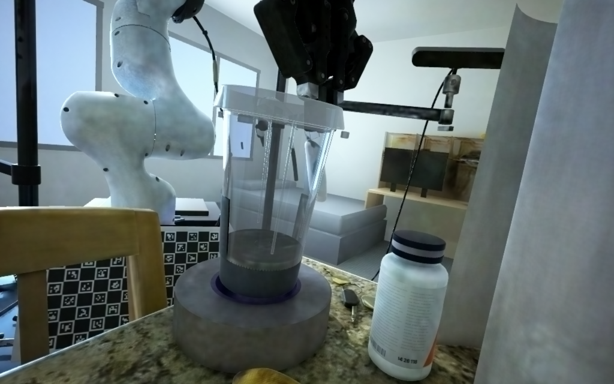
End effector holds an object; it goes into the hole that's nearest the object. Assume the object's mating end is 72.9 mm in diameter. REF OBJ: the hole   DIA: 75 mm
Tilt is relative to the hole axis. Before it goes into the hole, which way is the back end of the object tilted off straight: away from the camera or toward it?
The back end is tilted 5.2° toward the camera.
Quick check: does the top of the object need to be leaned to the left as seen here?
Yes.
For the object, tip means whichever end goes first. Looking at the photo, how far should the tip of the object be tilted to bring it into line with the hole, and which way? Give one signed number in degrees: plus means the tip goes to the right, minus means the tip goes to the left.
2.3°
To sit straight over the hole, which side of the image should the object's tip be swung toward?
Right
